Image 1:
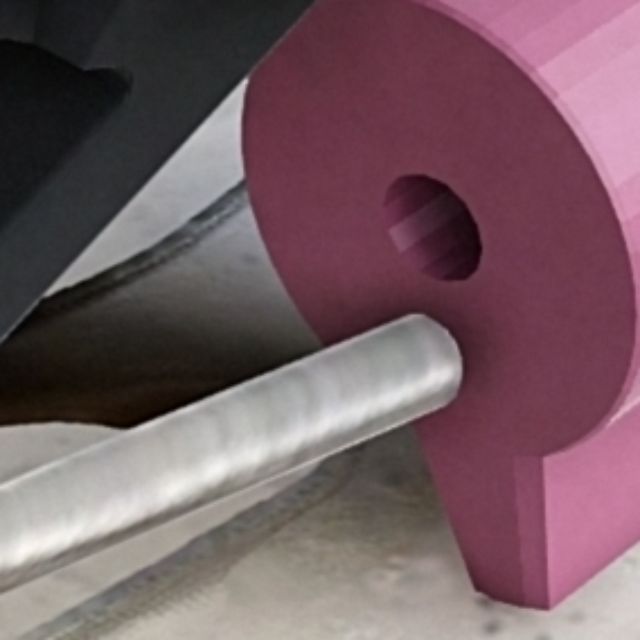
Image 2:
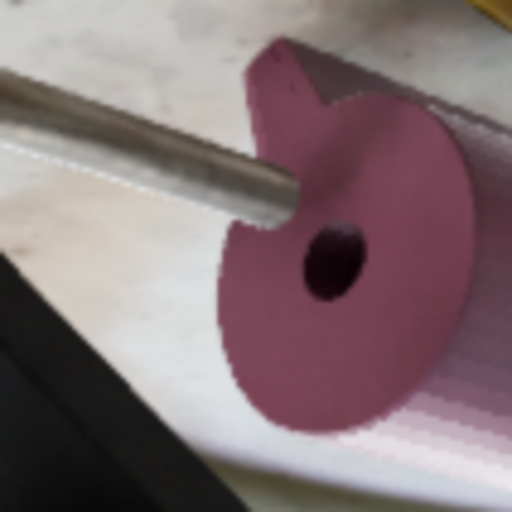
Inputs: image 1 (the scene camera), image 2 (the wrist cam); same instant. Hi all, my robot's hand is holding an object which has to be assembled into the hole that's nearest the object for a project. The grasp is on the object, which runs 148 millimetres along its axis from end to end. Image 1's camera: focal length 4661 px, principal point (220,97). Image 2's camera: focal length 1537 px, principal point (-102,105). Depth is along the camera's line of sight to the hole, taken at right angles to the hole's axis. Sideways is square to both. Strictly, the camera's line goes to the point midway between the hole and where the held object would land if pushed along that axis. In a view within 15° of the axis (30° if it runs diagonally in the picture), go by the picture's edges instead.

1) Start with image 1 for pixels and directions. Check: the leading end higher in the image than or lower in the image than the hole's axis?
Lower
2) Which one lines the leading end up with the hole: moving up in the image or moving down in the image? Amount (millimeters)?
8.5 mm up
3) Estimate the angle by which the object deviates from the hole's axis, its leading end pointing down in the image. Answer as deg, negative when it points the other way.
11
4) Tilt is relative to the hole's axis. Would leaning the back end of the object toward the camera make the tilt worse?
No
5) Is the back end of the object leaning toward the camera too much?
No
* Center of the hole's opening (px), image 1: (432,228)
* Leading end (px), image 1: (439,354)
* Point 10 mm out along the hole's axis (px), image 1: (349,283)
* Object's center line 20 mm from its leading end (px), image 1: (243,433)
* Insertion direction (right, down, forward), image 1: [0.67, -0.41, 0.62]
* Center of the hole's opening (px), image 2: (333,260)
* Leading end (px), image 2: (280,199)
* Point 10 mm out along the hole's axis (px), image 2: (267,238)
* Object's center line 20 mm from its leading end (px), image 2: (168,157)
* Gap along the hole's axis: 3.5 mm
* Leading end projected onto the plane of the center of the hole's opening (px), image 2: (302,207)
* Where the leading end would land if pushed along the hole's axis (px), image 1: (468,335)
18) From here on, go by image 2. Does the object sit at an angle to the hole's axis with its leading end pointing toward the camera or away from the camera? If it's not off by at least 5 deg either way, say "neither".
Away
